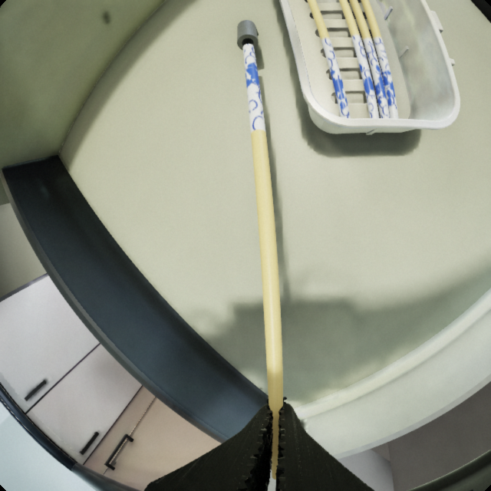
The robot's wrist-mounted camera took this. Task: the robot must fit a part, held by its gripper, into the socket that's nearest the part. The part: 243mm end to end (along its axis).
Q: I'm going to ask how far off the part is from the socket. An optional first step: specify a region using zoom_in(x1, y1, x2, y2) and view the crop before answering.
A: zoom_in(220, 0, 320, 100)
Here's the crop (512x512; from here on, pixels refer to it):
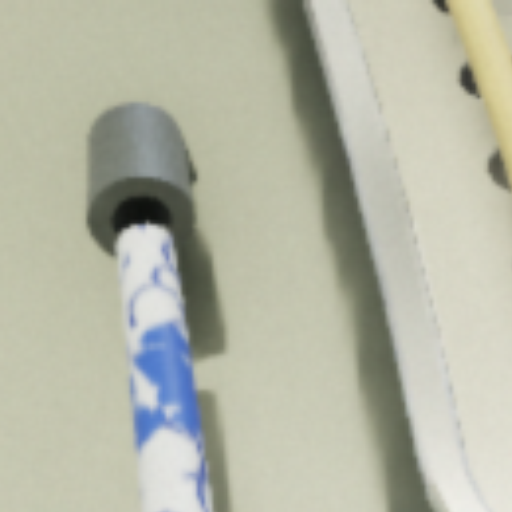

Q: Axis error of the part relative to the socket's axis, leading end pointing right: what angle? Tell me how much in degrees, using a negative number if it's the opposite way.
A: -1

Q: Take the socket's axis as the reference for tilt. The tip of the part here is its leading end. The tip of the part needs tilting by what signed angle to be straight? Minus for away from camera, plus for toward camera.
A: -9°
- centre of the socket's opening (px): (141,220)
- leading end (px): (144,242)
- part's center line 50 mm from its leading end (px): (175,497)
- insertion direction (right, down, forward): [-0.02, -0.95, 0.30]
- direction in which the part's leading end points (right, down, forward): [-0.06, -0.99, 0.15]
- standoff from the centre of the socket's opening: 8.6 mm
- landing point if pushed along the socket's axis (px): (142,218)
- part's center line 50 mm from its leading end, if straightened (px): (159,442)
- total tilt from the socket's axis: 9°
